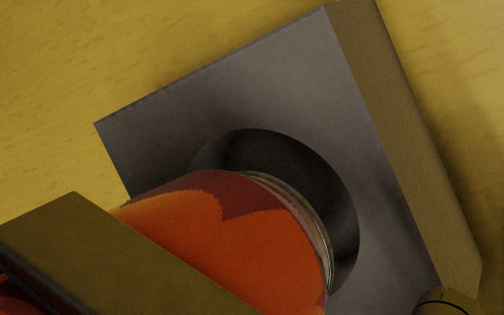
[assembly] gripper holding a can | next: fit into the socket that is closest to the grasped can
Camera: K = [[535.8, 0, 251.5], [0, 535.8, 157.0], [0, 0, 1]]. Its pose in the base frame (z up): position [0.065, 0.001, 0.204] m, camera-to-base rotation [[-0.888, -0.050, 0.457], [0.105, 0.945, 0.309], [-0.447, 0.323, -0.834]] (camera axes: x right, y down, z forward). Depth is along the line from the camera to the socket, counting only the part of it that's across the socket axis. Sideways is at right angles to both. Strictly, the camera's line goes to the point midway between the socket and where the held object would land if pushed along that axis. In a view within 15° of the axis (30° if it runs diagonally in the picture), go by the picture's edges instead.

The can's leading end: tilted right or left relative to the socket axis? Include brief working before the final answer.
Leading end at [261, 247]
20 mm back along its center line: [225, 273]
If it were straight, that would be at [233, 278]
The difference has a component of 8.8 px left
At about 3.36 px/mm, that's 8.8 / 3.36 = 2.6 mm
Its rear end leans asin(2.6 / 20) = 7° that way, so its leading end points right
Final answer: Right

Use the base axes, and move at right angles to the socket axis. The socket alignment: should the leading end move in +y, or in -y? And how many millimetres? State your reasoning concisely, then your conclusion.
Move right ≈ -5.4 mm, along [-0.72, 0.69, 0.00]
Move away from the camera ≈ -0.6 mm, along [0.69, 0.72, 0.00]
y: -5.4 × 0.69 + -0.6 × 0.72 = -4.2 mm
Final answer: -y, 4.2 mm

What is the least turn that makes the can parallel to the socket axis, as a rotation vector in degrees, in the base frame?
[-3, -8, 0]

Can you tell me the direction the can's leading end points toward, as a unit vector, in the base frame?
[-0.14, 0.05, -0.99]

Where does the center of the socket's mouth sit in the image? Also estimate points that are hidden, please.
[264, 222]

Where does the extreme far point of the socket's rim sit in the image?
[215, 273]

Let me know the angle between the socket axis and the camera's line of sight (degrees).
37°

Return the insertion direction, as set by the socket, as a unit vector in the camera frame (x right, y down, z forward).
[0.45, -0.32, 0.83]

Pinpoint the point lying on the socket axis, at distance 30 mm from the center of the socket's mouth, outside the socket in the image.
[221, 264]

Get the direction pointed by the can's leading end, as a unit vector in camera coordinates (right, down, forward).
[0.57, -0.27, 0.78]

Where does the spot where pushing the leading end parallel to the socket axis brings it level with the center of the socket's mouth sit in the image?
[274, 234]
